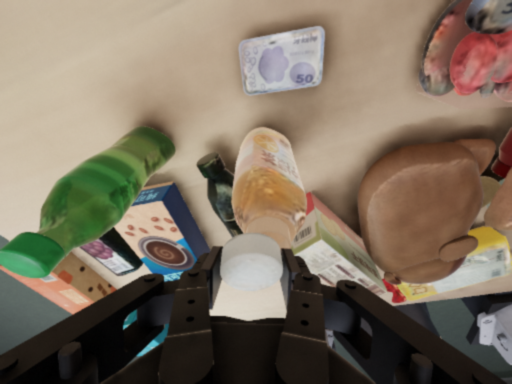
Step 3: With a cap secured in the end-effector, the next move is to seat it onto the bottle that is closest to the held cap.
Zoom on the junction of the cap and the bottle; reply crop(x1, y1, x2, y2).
crop(170, 180, 320, 330)
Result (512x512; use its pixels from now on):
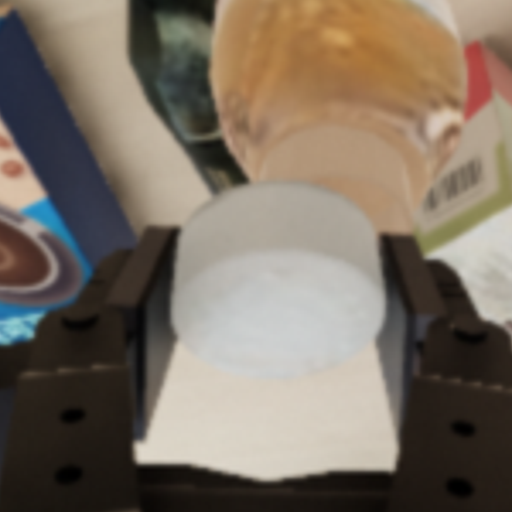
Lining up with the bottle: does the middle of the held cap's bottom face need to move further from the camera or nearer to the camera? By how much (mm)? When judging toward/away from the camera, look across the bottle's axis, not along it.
4 mm further
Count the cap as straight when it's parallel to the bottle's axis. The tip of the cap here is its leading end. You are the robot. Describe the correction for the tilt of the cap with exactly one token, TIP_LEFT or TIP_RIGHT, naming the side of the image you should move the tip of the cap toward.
TIP_RIGHT
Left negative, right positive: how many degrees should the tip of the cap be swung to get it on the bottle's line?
5°
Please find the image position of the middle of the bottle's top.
[334, 228]
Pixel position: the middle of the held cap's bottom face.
[276, 247]
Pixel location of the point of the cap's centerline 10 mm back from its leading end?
[278, 290]
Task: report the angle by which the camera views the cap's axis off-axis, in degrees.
51
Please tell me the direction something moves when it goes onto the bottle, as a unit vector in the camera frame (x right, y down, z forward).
[0.04, -0.58, 0.81]
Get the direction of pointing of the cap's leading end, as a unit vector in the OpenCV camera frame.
[-0.04, -0.59, 0.81]
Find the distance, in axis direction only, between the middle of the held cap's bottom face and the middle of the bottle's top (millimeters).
9
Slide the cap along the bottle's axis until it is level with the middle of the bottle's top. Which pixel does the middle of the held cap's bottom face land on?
[279, 213]
